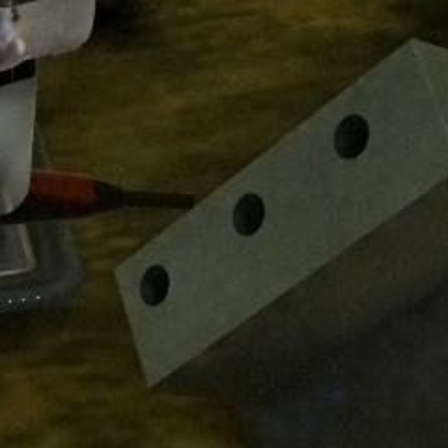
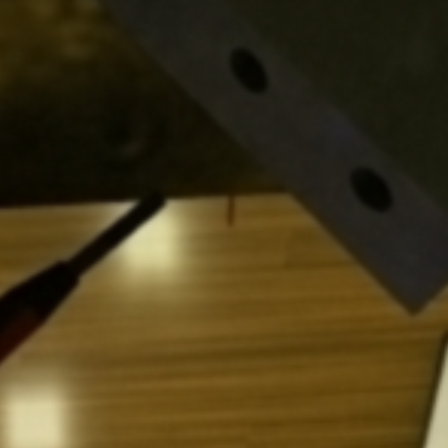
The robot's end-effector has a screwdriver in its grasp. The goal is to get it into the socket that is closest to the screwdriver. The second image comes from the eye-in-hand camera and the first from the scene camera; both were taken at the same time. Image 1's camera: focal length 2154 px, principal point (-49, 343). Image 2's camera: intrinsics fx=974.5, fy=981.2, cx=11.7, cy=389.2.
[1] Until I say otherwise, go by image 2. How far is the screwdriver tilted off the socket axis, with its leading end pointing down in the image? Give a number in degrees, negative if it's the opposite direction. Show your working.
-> Leading end at (160, 197)
20 mm back along its center line: (50, 289)
If it were straight, that would be at (50, 283)
The difference has a component of 4.4 px down in the image
At about 7.29 px/mm, that's 4.4 / 7.29 = 0.6 mm
Its back end leans asin(0.6 / 20) = 2° that way, so its leading end points up in the image
Answer: -2

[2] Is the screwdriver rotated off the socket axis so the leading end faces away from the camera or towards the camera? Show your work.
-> Leading end at (160, 197)
20 mm back along its center line: (50, 289)
If it were straight, that would be at (50, 283)
The difference has a component of 4.4 px away from the camera
At about 1.83 px/mm, that's 4.4 / 1.83 = 2.4 mm
Its back end leans asin(2.4 / 20) = 7° that way, so its leading end points towards the camera
Answer: towards

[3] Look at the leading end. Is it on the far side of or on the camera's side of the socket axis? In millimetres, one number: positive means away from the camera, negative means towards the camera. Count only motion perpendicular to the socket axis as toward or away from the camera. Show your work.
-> Image 2: leading end at (160, 197), socket at (248, 71)
Image 1: leading end at (188, 201), socket at (248, 214)
Let g be the gap along the axis, d the offset away from image 2's camera, and s the offset downward in image 2
s ≈ 6.3 mm
In image 2 it looks 18.9 mm out along the axis: 0.86 g + 0.5 d - 0.01 s = 18.9
In image 1 it looks 0.1 mm across the axis (down is positive): 0.93 d - 0.38 s = 0.1
Solving: g = 20.5 mm, d = 2.7 mm
Answer: 2.7
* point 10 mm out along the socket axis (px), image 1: (205, 205)
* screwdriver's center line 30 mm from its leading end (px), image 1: (51, 192)
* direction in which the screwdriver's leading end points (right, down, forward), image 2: [0.77, -0.64, 0.03]
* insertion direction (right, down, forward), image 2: [0.77, -0.62, 0.16]
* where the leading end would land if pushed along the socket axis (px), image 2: (266, 113)
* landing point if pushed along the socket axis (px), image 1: (277, 221)
